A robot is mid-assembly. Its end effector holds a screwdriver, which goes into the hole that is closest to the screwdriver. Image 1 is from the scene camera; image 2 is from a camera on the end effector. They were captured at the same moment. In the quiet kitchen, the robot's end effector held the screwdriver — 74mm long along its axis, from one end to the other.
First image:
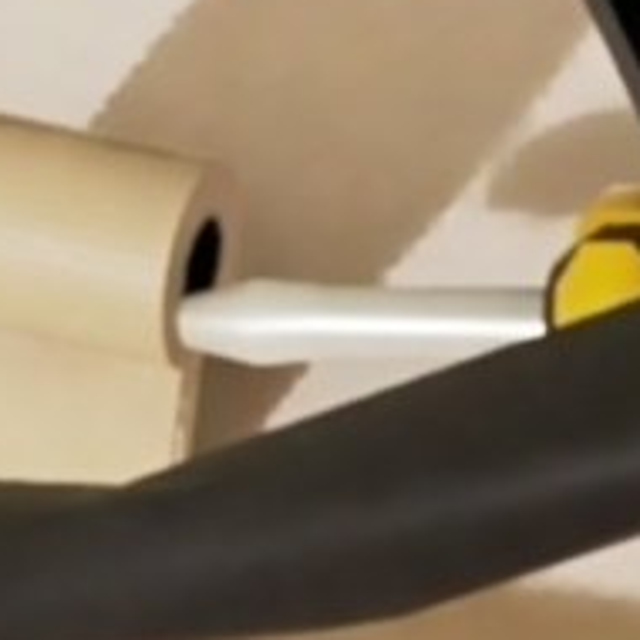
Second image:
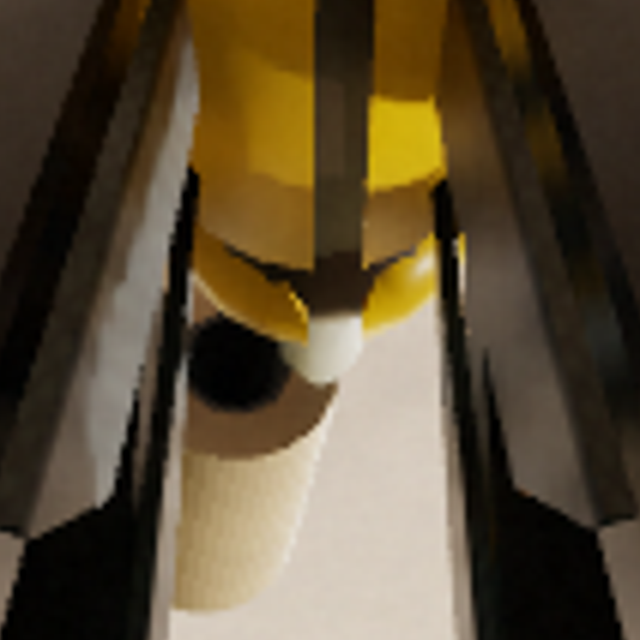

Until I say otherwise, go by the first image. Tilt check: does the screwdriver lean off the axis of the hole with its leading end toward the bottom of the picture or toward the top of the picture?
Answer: down
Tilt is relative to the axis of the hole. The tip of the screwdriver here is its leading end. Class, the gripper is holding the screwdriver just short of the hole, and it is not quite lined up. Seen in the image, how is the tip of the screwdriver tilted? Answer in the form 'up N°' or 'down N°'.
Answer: down 12°
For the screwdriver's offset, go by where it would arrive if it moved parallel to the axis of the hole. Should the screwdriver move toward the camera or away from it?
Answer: away
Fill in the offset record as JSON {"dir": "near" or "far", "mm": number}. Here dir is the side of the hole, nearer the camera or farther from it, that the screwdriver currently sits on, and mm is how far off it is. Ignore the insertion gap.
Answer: {"dir": "near", "mm": 4}
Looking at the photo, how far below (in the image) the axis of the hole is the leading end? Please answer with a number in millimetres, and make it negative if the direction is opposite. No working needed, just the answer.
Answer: 4
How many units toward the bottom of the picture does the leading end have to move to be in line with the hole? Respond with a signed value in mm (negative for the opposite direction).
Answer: -4
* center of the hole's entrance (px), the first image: (202, 266)
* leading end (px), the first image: (187, 321)
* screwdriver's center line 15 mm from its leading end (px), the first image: (411, 320)
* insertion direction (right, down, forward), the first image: [-0.92, -0.23, 0.31]
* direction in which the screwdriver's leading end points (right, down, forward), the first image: [-0.94, -0.03, 0.35]
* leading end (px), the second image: (320, 361)
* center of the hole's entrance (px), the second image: (235, 362)
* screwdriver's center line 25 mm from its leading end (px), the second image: (321, 222)
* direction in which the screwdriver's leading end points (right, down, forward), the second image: [-0.03, 0.50, 0.87]
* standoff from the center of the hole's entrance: 1 mm
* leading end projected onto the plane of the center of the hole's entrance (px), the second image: (318, 370)
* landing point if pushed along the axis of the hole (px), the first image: (170, 317)
